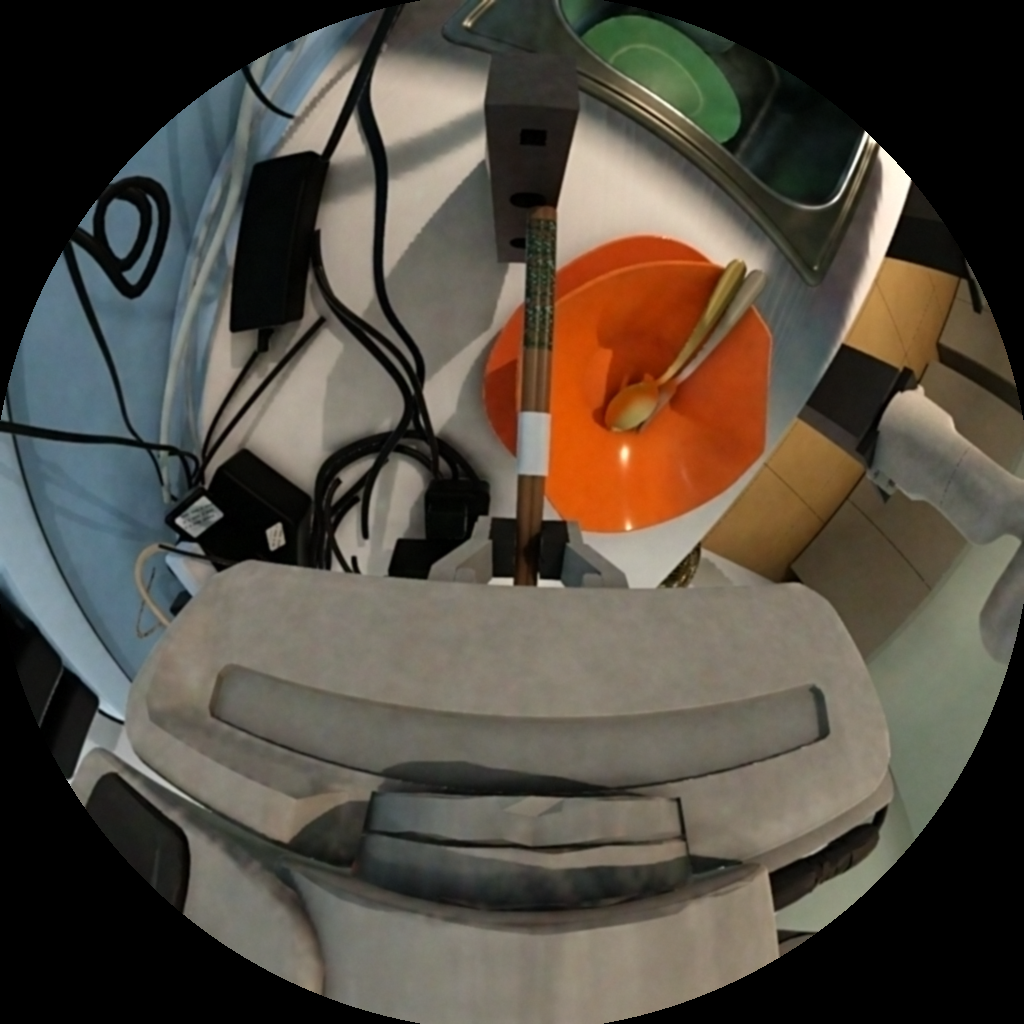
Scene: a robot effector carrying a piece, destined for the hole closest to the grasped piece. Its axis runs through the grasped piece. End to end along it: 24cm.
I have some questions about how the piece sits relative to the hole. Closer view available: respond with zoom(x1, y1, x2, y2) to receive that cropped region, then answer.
zoom(430, 150, 600, 320)
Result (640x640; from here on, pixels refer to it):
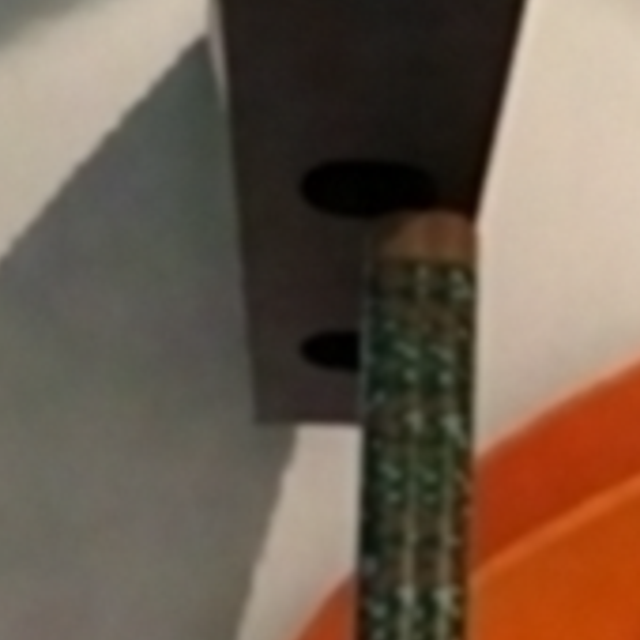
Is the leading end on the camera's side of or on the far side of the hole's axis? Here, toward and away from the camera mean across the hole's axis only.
Far side
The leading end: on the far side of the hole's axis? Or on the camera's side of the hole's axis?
Far side
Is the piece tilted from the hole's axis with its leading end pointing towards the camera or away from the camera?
Away
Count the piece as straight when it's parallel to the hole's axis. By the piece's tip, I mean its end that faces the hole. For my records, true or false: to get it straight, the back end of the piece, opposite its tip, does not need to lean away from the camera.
False
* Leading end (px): (423,232)
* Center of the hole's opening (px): (369,190)
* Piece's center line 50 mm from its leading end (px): (412,562)
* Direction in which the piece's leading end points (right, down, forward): [0.05, -0.99, -0.10]
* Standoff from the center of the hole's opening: 5.4 mm
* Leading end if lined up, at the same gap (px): (368,223)
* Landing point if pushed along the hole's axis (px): (424,200)
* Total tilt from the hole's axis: 7 deg
